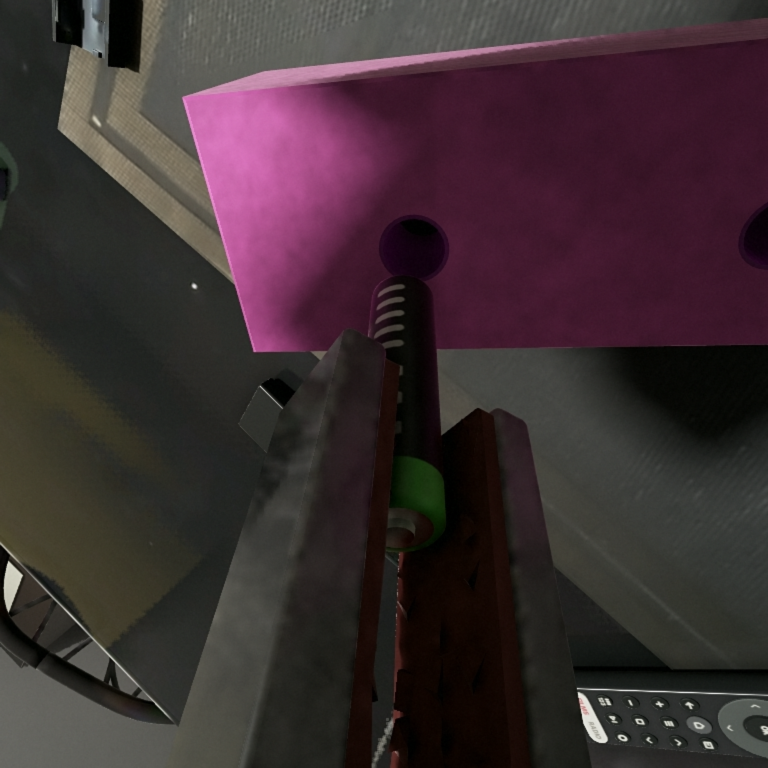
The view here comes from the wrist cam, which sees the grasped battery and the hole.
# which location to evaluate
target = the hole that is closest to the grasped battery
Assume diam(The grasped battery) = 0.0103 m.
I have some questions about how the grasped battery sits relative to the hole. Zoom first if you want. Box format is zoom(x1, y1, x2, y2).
zoom(230, 100, 570, 440)
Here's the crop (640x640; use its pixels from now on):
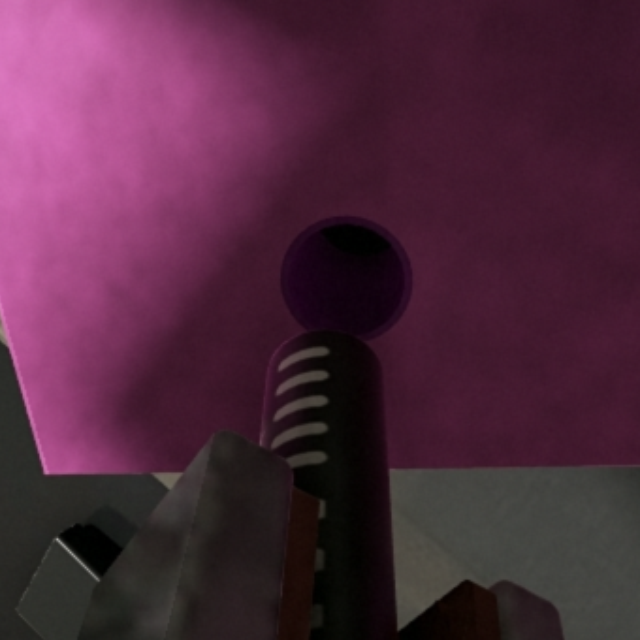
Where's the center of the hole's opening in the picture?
(346, 282)
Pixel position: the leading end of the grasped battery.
(325, 376)
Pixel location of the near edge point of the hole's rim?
(358, 225)
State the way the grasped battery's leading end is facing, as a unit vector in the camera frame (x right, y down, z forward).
[0.04, -0.67, 0.74]
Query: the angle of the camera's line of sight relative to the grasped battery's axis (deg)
33.2
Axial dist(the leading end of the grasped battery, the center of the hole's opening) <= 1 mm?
no
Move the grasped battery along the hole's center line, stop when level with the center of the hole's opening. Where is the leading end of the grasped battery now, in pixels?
(350, 264)
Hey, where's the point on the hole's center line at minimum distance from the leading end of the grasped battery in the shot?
(320, 397)
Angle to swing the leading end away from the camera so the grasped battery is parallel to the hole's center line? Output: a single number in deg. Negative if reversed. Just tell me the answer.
5.6
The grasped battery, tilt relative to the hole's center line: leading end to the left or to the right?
left
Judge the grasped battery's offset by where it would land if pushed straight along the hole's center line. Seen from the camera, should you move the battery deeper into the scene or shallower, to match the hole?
Deeper
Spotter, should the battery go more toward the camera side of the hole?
No
